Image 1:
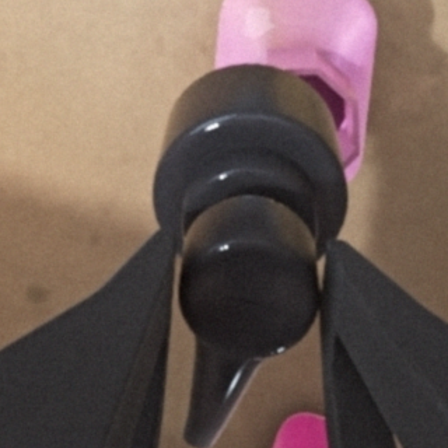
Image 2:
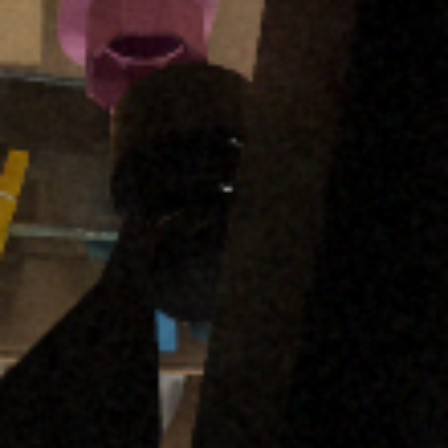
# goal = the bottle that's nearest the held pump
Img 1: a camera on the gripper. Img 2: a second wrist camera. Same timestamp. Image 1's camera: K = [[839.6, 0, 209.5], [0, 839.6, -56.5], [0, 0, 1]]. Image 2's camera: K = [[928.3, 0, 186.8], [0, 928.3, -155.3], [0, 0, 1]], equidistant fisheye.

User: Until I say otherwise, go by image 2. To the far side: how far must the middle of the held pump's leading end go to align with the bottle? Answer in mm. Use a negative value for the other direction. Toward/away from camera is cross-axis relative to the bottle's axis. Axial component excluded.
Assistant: -3.2

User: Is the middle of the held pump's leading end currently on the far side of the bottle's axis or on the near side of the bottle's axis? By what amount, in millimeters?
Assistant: far side, 3.2 mm

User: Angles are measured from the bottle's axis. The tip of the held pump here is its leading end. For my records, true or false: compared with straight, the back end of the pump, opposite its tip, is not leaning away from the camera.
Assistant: True
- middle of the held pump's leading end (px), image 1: (250, 144)
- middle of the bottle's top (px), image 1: (295, 130)
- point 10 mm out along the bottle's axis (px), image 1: (297, 146)
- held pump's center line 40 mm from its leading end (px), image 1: (249, 264)
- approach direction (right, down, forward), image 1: [0.07, -0.11, 0.99]
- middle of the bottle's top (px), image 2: (145, 77)
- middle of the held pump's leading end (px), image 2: (190, 127)
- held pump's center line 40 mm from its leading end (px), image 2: (203, 256)
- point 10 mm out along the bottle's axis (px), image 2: (146, 107)
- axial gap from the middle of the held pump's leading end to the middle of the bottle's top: 13.8 mm
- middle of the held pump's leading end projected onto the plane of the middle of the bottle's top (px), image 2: (187, 85)
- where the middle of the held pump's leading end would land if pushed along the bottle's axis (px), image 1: (251, 122)

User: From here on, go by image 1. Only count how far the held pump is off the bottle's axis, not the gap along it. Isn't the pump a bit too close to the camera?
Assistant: Yes

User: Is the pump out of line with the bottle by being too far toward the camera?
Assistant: Yes
